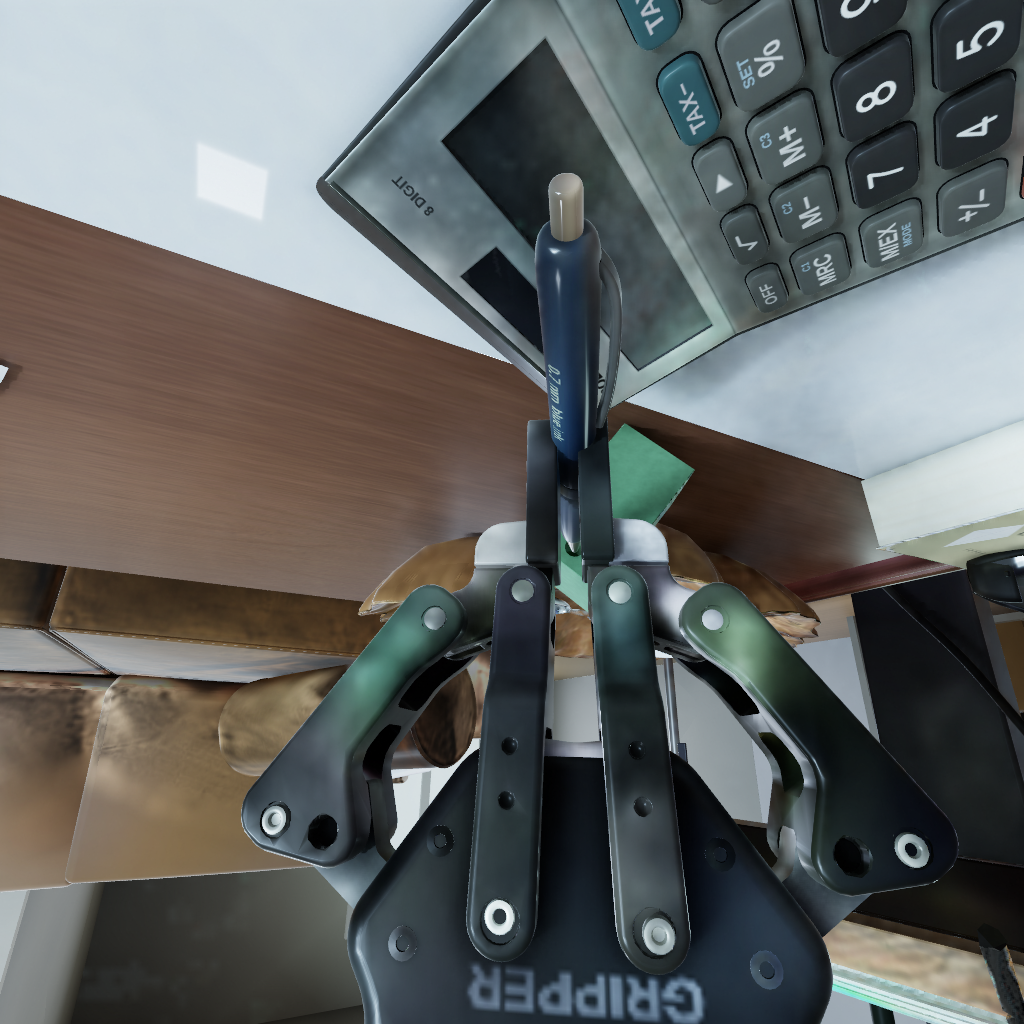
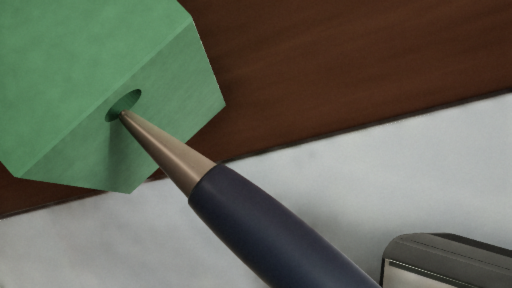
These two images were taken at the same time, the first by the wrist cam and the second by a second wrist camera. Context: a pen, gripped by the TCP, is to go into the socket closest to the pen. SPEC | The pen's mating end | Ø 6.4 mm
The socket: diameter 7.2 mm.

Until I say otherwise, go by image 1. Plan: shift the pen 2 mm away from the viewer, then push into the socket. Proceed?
No. Tilt the pen's tail end 6° to the right, pivoting on its leading end. Then make that move, and guide it straight in.
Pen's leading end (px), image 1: (574, 550)
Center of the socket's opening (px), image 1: (574, 547)
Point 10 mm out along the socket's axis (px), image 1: (577, 538)
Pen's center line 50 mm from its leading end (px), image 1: (574, 489)
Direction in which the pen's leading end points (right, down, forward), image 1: [0.10, 0.41, 0.90]
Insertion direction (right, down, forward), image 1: [0.00, 0.38, 0.93]
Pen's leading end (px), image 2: (120, 112)
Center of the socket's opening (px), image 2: (123, 105)
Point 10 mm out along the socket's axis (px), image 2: (166, 152)
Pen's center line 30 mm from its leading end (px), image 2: (271, 243)
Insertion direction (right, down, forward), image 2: [-0.69, -0.72, 0.11]
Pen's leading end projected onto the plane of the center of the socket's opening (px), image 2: (116, 107)
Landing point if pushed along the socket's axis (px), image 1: (574, 551)
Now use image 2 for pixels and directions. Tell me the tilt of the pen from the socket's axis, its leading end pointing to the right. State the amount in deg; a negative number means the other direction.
-6
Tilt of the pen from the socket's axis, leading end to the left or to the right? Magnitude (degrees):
Left, 6°
